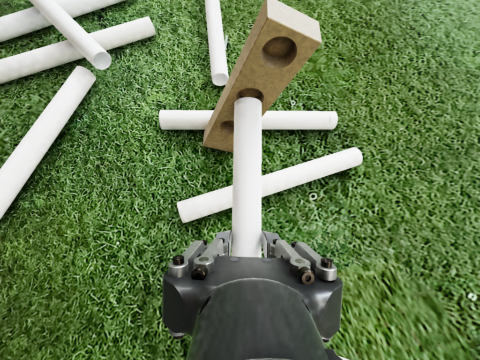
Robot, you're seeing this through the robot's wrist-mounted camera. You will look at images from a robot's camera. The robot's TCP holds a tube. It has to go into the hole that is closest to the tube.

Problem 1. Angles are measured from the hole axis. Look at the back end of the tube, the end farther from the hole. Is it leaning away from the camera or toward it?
Away
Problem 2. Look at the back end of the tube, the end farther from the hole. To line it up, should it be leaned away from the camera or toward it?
Toward it
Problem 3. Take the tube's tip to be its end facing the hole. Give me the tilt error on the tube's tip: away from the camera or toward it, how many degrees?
Toward the camera, 14°
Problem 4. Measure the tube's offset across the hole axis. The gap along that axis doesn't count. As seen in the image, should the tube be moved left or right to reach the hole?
Right
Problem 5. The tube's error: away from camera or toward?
Away from the camera.
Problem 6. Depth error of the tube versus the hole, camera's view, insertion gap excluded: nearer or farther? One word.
farther
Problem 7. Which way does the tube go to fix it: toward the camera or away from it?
Toward the camera, 3.4 mm.
